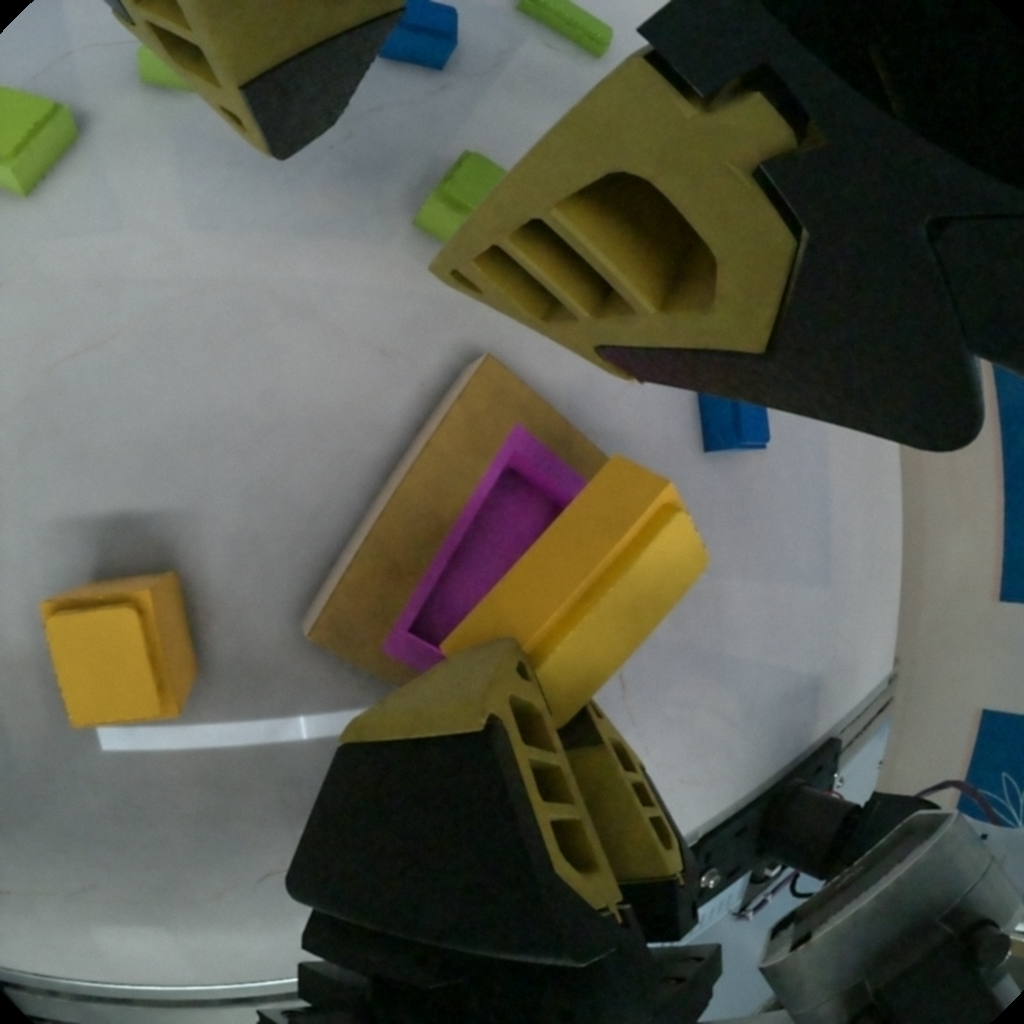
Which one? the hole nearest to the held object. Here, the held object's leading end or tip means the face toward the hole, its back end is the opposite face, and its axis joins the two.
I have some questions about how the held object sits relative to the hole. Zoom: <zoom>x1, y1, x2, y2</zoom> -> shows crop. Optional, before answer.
<zoom>310, 300, 750, 740</zoom>
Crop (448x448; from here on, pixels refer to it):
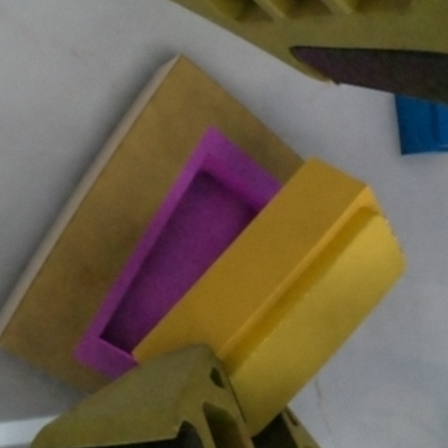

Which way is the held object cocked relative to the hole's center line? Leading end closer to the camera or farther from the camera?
closer

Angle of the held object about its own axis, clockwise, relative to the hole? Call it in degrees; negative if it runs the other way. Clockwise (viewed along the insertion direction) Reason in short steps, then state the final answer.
Across its leading end, its midline runs from x=170, y=373 to x=335, y=192
Matched to the hole, that would run from x=175, y=375 to x=332, y=188
So it's rolled about 4° clockwise
Answer: +4

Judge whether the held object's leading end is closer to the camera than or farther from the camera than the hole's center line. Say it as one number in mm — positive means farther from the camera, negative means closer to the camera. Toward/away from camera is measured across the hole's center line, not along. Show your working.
Leading end at x=254, y=284, hole at x=198, y=271
Gap along the axis ≈ 30.9 mm
Pushed straight in, it lands at x=198, y=273
Its miss has a component of 0.6 px farther from the camera
Scale that way ≈ 2.85 px/mm
Offset = 0.6 / 2.85 = 0.2 mm
Answer: +0.2

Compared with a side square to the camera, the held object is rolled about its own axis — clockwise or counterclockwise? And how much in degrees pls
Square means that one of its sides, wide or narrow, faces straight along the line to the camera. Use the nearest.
0°

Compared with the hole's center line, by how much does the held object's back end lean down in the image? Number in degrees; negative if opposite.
+23

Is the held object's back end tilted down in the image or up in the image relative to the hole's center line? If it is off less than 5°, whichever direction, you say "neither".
down

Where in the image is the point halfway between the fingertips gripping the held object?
x=204, y=362

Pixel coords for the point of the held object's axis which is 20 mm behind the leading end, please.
x=303, y=328

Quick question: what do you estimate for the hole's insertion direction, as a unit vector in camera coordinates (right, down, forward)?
[-0.48, 0.01, 0.88]

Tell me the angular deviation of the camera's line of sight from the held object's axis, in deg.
50°

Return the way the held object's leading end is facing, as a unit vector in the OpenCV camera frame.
[-0.49, -0.41, 0.76]

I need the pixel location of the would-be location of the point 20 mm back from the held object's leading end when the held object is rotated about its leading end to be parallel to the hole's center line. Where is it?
x=304, y=293

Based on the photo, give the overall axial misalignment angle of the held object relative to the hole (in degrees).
25°
